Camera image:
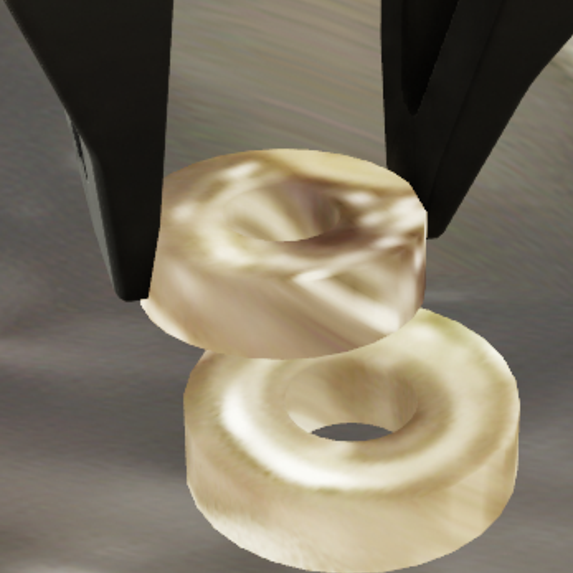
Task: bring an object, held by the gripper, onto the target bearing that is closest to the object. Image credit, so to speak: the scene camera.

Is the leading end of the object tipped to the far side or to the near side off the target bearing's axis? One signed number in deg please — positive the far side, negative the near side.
-8
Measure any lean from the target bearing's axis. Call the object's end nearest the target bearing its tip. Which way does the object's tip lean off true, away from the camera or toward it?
Toward
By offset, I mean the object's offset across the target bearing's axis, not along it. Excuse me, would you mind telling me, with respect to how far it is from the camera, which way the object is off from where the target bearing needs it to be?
Too far from the camera
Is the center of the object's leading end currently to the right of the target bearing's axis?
no
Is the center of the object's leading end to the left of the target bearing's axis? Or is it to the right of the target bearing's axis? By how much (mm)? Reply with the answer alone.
left, 8.1 mm
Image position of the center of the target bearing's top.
(351, 399)
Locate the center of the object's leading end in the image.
(282, 288)
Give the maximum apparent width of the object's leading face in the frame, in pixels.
285 px
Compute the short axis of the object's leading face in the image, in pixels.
136 px
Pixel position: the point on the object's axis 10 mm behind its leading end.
(281, 213)
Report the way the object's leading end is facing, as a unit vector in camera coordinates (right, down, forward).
[0.01, 0.87, 0.50]
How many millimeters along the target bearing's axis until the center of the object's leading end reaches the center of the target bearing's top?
12.0 mm
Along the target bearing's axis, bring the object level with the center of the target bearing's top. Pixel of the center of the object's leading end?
(283, 368)
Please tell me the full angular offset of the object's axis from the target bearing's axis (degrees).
8 deg
